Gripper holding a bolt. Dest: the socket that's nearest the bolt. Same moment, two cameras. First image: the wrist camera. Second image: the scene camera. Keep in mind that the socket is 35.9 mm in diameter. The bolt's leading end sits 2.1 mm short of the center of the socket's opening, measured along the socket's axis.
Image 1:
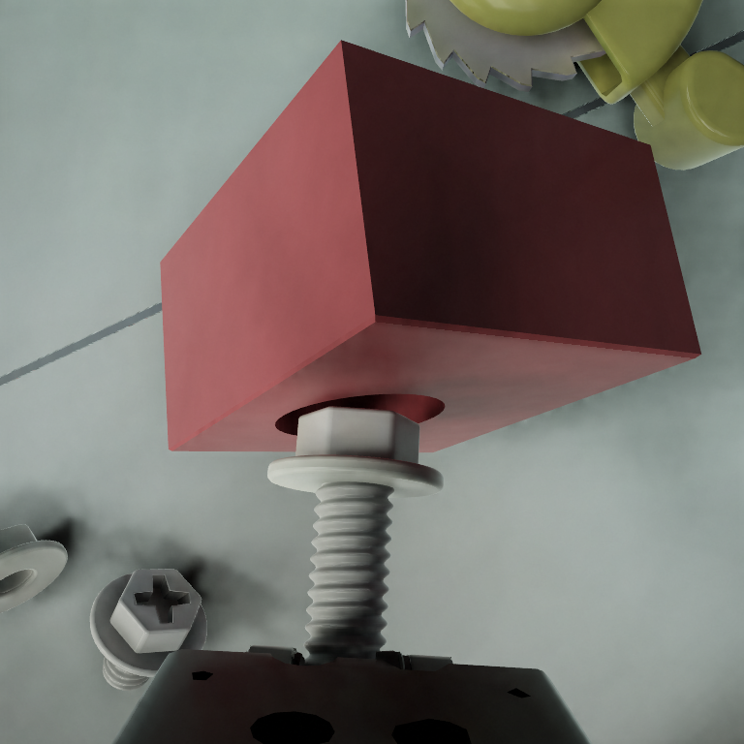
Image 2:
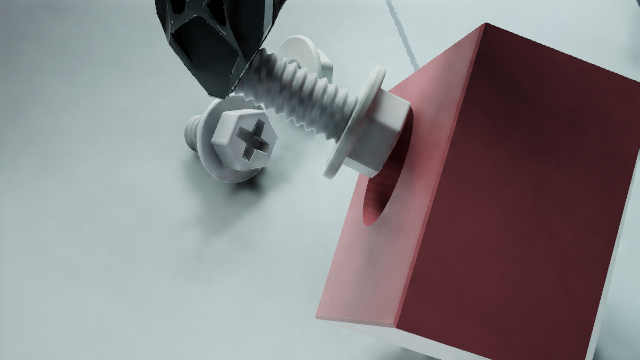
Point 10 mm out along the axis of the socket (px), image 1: (365, 464)
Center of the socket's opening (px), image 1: (360, 417)
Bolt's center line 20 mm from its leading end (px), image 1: (353, 519)
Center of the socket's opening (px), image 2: (387, 165)
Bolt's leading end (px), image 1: (359, 417)
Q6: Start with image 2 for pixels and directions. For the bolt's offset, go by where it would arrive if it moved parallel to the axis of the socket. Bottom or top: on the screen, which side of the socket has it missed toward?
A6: top
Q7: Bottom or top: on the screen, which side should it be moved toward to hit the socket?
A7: bottom
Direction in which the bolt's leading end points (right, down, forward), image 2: [0.90, 0.44, 0.04]
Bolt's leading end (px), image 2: (393, 142)
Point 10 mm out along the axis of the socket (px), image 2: (354, 154)
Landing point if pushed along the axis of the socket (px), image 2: (400, 145)
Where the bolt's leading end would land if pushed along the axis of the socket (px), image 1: (358, 407)
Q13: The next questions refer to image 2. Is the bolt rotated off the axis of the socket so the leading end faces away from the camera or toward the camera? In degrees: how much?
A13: 7.5° toward
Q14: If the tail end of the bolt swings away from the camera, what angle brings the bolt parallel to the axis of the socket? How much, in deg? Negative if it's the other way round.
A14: -7.5
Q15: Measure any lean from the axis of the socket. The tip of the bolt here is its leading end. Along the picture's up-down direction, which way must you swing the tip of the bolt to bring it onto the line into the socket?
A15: Upward
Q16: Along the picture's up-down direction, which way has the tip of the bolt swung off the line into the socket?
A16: Downward
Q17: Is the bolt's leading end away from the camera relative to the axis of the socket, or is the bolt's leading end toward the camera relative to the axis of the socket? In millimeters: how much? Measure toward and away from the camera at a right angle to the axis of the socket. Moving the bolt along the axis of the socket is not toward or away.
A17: 6.1 mm toward
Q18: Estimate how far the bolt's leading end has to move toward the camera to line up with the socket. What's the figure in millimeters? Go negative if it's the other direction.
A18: -6.1
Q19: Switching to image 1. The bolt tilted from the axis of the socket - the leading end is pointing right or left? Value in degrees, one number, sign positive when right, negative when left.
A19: +10.0
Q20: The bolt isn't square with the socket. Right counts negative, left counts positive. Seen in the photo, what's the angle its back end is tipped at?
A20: 10.0°
